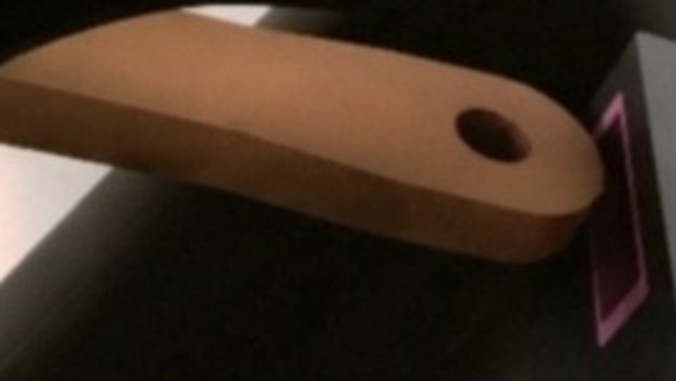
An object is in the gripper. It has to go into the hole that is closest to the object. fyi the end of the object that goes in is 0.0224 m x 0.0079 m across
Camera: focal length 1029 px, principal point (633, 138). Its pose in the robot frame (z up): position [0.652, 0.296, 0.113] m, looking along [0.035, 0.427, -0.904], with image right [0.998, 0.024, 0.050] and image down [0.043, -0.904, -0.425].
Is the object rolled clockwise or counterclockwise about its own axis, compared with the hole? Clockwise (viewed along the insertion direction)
Counterclockwise
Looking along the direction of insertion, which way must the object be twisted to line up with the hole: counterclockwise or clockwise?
clockwise
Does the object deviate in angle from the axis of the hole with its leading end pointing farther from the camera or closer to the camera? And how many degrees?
Farther, 4°
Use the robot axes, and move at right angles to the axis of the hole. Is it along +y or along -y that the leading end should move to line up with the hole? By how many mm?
-y, 4.2 mm
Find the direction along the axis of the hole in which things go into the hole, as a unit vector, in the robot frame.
[0.91, -0.02, -0.42]
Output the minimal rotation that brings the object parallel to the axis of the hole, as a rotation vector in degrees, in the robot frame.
[-1, -3, -2]
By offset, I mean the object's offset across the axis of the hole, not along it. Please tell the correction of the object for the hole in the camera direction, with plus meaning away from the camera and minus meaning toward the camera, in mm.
-4.4 mm
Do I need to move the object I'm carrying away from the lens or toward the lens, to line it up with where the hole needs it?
I need to move it toward the lens.
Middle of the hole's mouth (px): (610, 212)
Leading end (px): (588, 183)
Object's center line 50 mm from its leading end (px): (120, 80)
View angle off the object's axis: 64°
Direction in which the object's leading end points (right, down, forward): [0.86, 0.22, 0.46]
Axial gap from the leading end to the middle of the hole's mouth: 1.7 mm
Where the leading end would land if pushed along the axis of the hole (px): (601, 187)
